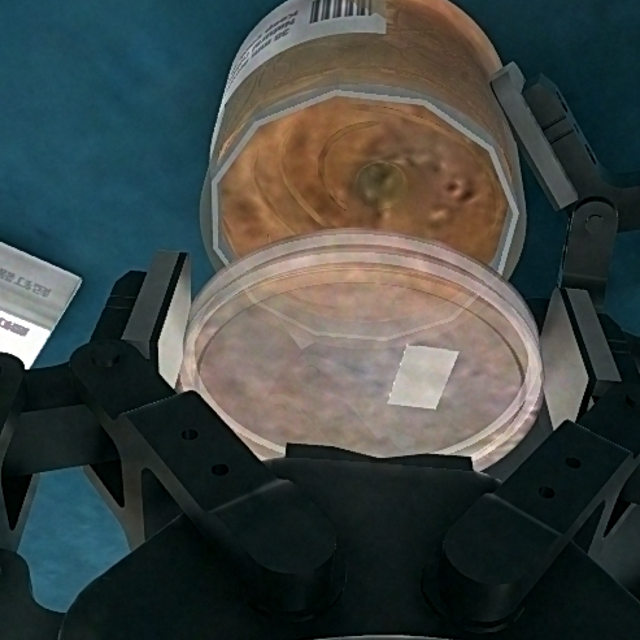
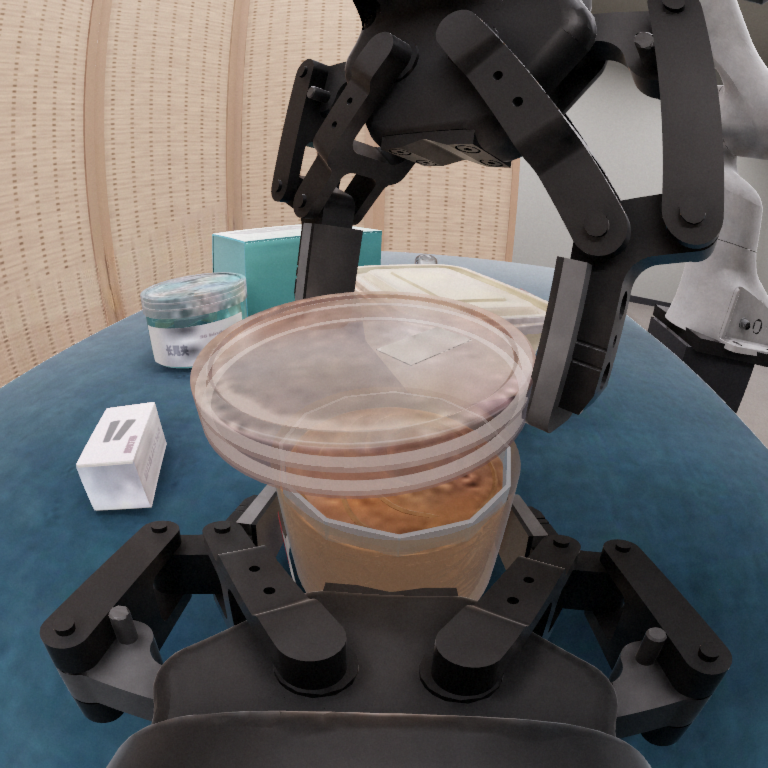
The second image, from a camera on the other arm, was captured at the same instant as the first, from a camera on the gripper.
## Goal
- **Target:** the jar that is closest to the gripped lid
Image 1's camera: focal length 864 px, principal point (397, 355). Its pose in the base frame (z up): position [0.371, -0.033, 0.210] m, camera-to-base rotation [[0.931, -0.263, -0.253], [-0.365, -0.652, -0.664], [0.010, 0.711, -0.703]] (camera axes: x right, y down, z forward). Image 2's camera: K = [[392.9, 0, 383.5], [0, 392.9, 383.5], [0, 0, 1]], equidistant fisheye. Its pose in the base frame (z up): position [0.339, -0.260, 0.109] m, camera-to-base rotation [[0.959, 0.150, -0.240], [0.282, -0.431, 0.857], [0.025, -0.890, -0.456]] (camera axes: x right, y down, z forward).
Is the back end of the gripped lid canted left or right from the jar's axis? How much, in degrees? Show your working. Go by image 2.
Leading end at (363, 378)
10 mm back along its center line: (361, 344)
If it were straight, that would be at (363, 343)
The difference has a component of 2.0 px left
At about 3.94 px/mm, that's 2.0 / 3.94 = 0.5 mm
Its back end leans asin(0.5 / 10) = 3° that way, so its leading end points right
Answer: 3° left

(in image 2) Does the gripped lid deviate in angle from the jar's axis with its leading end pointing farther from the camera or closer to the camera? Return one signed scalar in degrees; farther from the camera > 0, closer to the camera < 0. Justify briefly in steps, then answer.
Leading end at (363, 378)
10 mm back along its center line: (361, 344)
If it were straight, that would be at (363, 343)
The difference has a component of 0.6 px closer to the camera
At about 1.44 px/mm, that's 0.6 / 1.44 = 0.4 mm
Its back end leans asin(0.4 / 10) = 2° that way, so its leading end points farther from the camera
Answer: 2

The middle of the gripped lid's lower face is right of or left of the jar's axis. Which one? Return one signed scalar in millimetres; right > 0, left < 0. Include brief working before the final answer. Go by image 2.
Leading end at (363, 378), jar at (395, 447)
Gap along the axis ≈ 31.5 mm
Pushed straight on, it lands at (363, 470)
Its miss has a component of 31.3 px left
Scale that way ≈ 3.13 px/mm
Offset = 31.3 / 3.13 = 10.0 mm
Answer: -10.0

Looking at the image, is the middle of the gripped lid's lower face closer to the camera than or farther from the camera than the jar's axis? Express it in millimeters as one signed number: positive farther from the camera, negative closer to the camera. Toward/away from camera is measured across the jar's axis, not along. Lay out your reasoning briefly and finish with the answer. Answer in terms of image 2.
Image 2: leading end at (363, 378), jar at (395, 447)
Image 1: leading end at (362, 363), jar at (363, 231)
Let g be the gap along the axis, d the offset away from image 2's camera, and s the offset to the right in image 2
s ≈ -10.0 mm
In image 2 it looks 17.6 mm out along the axis: 0.81 g + 0.59 d + 0.03 s = 17.6
In image 1 it looks 31.9 mm out along the axis: 0.6 g - 0.61 d - 0.51 s = 31.9
Solving: g = 31.5 mm, d = -12.9 mm
Answer: -12.9

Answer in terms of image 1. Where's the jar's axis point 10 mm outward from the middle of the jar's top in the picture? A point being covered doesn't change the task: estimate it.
(362, 255)

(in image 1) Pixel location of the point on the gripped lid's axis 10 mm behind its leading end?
(361, 395)

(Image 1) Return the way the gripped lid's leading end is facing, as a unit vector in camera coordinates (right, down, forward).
[0.00, -0.76, 0.66]

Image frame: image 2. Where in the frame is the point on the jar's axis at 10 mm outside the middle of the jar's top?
(397, 421)

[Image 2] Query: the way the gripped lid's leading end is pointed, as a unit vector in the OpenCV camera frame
[0.03, 0.87, 0.49]

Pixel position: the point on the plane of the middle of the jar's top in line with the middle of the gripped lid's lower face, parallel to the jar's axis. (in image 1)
(364, 279)

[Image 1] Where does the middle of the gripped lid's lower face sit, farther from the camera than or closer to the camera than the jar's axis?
farther
